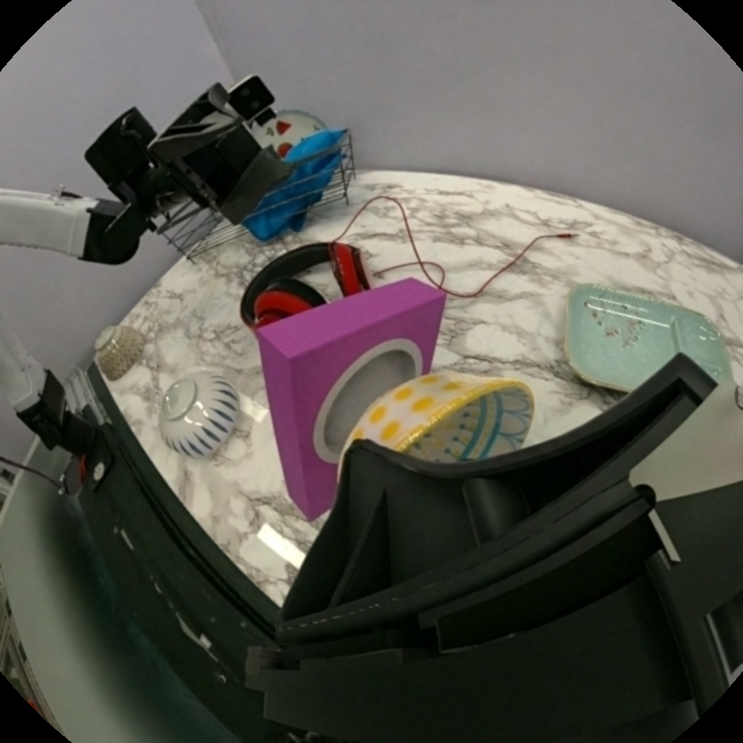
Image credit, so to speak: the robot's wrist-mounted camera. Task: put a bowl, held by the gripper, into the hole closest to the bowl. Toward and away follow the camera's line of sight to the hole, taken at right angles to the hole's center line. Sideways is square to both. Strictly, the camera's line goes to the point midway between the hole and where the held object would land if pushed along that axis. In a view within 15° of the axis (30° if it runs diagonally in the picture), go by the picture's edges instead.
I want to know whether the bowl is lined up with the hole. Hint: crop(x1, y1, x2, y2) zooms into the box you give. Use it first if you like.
crop(290, 310, 480, 500)
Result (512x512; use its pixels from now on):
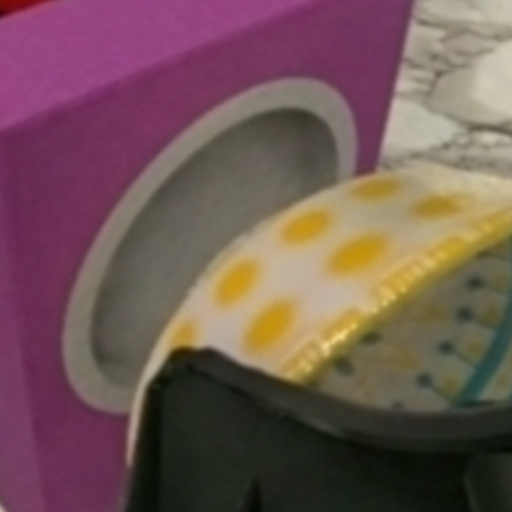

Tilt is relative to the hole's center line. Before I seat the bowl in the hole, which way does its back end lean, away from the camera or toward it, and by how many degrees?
Toward the camera, by 11 degrees.

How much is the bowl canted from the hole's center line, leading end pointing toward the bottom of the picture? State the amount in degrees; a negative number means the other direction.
-8

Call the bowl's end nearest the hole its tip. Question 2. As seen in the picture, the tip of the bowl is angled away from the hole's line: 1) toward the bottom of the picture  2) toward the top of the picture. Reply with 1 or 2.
2

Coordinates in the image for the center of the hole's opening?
(225, 257)

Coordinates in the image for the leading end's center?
(278, 302)

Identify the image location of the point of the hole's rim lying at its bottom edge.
(119, 388)

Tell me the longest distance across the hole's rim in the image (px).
339

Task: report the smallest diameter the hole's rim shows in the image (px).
165

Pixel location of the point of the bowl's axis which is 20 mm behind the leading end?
(331, 361)

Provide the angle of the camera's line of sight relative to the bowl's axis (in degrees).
55

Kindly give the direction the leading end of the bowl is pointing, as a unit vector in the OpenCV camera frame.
[-0.51, -0.52, 0.69]

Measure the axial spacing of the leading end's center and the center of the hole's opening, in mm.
17

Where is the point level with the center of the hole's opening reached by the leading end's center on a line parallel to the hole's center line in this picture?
(223, 258)

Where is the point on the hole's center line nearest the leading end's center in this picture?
(280, 301)
